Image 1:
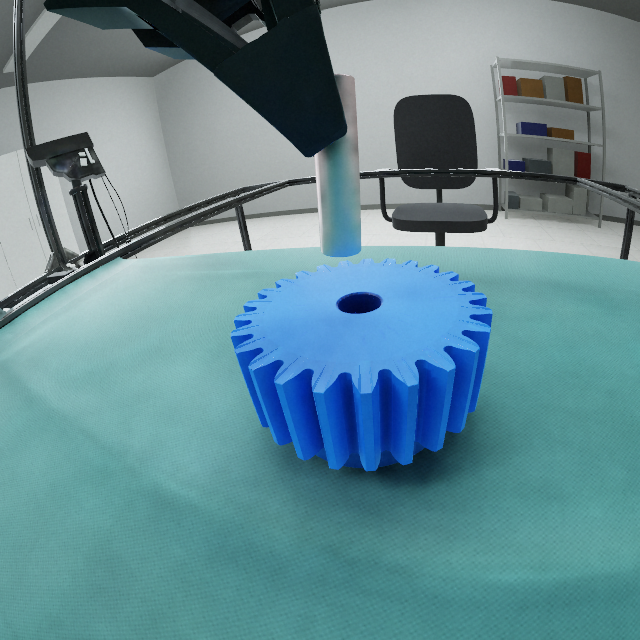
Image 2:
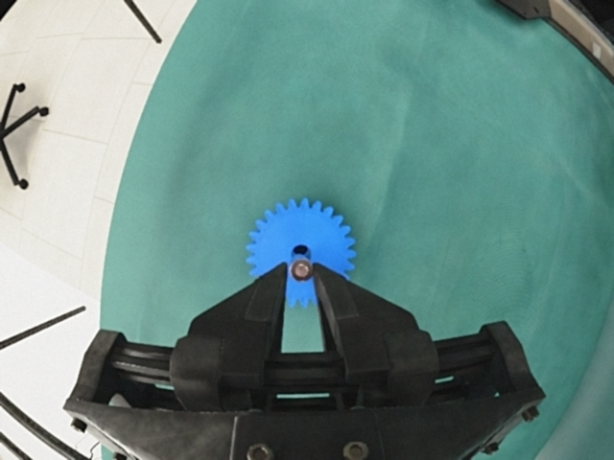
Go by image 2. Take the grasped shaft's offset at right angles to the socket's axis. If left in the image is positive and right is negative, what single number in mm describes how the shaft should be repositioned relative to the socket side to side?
-2.0 mm

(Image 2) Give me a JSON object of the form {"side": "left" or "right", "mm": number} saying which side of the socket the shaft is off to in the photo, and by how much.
{"side": "left", "mm": 2.0}

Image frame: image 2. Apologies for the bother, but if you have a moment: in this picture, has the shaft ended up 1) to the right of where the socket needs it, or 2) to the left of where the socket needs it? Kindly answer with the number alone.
2

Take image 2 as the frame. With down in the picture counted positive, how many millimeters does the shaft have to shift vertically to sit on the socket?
-3.9 mm

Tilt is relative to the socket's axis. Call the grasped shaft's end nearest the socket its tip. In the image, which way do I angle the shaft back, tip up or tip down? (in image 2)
Tip up
